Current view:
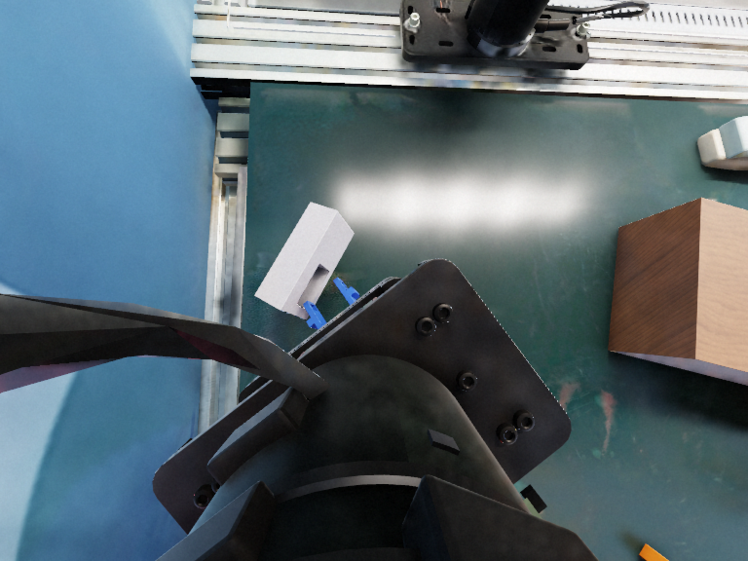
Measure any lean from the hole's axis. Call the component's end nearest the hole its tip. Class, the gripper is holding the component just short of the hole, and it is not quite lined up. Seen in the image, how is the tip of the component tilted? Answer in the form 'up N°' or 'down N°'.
up 27°
